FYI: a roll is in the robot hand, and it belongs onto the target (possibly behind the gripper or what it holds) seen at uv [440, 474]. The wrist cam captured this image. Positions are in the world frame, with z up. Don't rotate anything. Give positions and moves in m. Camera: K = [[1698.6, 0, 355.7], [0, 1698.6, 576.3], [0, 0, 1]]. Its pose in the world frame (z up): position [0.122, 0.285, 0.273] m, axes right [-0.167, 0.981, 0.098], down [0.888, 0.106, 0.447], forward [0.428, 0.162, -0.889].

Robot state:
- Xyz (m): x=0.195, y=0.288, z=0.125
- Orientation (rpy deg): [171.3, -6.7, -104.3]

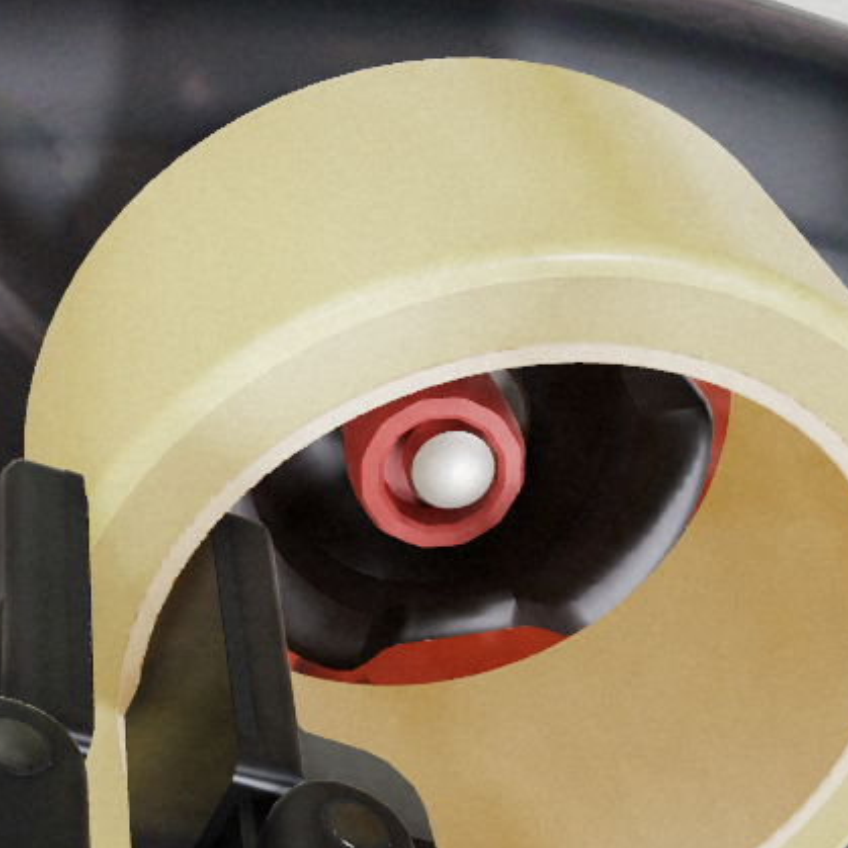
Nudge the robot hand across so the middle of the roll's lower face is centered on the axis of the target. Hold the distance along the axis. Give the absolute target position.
x=0.204, y=0.293, z=0.125
